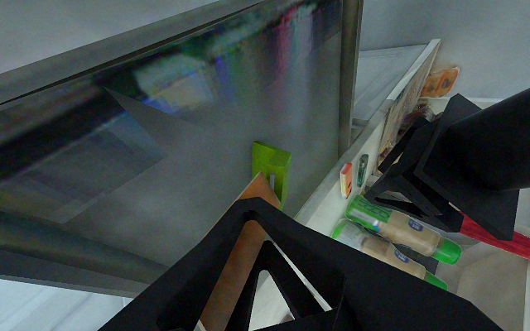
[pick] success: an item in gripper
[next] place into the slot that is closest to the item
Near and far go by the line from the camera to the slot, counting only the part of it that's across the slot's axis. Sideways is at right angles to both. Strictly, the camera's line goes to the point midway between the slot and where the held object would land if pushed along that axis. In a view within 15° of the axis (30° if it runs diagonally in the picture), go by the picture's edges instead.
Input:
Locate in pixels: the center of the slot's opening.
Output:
[271, 191]
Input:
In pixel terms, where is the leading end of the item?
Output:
[270, 187]
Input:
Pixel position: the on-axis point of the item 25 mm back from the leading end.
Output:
[258, 206]
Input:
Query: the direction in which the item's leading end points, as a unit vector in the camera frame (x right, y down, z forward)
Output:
[0.34, -0.39, 0.85]
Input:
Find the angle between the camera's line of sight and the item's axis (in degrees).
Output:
36.8
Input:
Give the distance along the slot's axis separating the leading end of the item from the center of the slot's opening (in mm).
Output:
2.1
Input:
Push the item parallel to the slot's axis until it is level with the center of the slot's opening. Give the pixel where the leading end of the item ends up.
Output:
[270, 186]
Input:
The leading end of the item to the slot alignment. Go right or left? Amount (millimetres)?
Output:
2.5 mm right
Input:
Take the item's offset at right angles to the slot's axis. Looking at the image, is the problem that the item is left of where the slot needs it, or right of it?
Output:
It's left of it.
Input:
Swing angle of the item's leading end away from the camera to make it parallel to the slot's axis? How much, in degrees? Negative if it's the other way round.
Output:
-0.1
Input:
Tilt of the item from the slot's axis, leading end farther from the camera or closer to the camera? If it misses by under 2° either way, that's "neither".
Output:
neither
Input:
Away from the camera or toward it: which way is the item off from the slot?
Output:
toward
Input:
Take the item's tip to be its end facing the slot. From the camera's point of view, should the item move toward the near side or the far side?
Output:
Toward the far side.
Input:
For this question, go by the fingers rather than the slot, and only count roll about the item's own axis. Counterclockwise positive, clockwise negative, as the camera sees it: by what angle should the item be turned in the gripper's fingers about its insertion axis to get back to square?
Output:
-26.9°
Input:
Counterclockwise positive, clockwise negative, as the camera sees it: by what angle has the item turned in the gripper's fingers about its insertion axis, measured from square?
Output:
26.9°
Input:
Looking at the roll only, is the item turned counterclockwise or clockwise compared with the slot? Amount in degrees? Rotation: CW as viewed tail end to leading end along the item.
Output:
33.7° counterclockwise
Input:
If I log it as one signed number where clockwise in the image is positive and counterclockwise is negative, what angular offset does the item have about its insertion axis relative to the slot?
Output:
-33.7°
